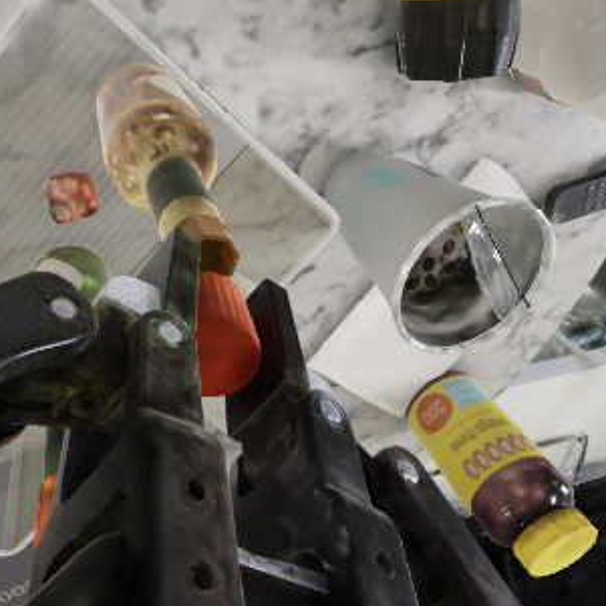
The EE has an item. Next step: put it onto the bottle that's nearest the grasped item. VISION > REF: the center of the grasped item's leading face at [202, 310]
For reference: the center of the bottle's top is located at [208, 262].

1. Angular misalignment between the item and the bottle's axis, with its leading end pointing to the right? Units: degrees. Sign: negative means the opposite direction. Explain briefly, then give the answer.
Leading end at [202, 310]
20 mm back along its center line: [208, 361]
If it were straight, that would be at [221, 364]
The difference has a component of 11.5 px to the left
At about 4.53 px/mm, that's 11.5 / 4.53 = 2.5 mm
Its rear end leans asin(2.5 / 20) = 7° that way, so its leading end points to the right
=> 7
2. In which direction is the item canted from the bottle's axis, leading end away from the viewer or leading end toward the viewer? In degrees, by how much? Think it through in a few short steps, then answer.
Leading end at [202, 310]
20 mm back along its center line: [208, 361]
If it were straight, that would be at [221, 364]
The difference has a component of 6.5 px toward the viewer
At about 3.26 px/mm, that's 6.5 / 3.26 = 2.0 mm
Its rear end leans asin(2.0 / 20) = 6° that way, so its leading end points away from the viewer
=> 6 degrees away
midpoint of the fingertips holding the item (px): [210, 283]
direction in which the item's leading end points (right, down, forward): [-0.12, -0.42, 0.90]
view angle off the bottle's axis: 35 degrees
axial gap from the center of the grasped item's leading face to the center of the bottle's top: 19.0 mm
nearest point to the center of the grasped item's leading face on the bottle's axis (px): [224, 300]
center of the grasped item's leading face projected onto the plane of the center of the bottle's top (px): [188, 270]
